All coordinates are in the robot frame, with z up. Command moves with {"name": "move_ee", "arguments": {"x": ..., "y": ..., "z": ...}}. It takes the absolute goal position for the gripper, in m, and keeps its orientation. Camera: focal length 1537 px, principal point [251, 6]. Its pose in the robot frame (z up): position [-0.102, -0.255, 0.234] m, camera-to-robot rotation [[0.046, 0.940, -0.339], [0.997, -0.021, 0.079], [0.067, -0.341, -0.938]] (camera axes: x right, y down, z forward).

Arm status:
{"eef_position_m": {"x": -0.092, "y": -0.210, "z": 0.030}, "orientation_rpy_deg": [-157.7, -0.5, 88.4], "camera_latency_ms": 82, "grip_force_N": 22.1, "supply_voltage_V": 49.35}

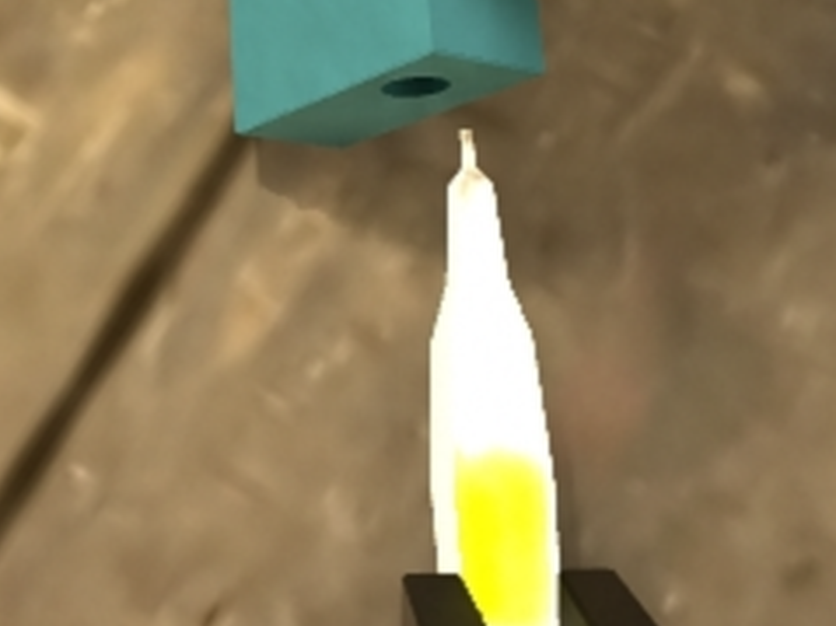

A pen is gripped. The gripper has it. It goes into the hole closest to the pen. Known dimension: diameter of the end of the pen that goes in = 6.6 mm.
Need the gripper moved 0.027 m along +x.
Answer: {"name": "move_ee", "arguments": {"x": -0.065, "y": -0.210, "z": 0.030}}
